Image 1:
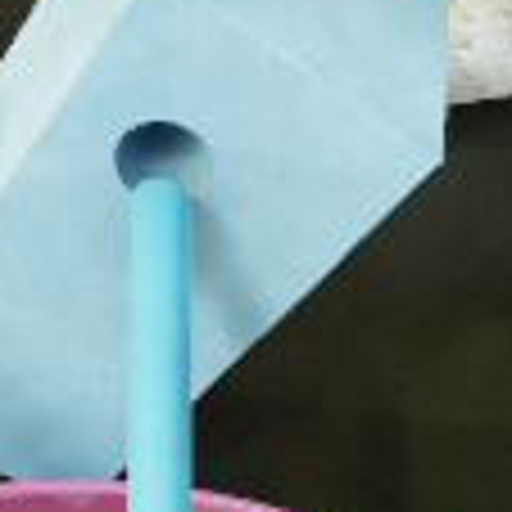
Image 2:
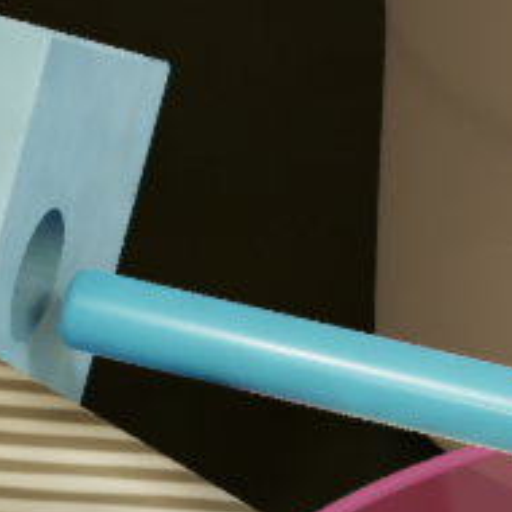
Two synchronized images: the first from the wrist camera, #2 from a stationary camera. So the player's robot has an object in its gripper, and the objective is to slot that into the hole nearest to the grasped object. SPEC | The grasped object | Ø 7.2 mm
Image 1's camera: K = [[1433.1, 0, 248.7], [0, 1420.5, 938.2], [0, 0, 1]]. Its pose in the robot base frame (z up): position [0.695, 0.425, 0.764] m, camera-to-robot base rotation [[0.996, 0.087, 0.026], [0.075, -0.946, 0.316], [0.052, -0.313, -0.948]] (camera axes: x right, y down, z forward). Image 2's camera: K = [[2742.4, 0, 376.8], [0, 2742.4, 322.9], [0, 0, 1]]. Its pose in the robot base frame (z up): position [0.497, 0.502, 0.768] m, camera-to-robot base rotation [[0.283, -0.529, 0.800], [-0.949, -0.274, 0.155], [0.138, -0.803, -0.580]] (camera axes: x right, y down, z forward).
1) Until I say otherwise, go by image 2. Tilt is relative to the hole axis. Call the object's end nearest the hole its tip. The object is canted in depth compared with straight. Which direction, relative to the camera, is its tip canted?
Toward the camera
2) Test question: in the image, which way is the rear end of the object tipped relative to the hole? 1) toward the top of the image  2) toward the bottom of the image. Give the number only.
1
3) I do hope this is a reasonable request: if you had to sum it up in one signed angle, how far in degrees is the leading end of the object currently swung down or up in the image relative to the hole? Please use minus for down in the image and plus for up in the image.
-3°
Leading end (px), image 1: (161, 197)
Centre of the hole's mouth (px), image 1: (164, 164)
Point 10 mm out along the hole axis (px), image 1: (156, 229)
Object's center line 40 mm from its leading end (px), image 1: (159, 475)
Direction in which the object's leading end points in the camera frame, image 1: [-0.01, -0.95, 0.31]
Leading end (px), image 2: (66, 305)
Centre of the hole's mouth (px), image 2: (37, 275)
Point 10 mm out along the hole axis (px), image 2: (145, 307)
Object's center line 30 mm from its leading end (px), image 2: (401, 384)
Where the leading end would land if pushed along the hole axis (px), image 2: (35, 296)
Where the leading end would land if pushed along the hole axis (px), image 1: (163, 178)
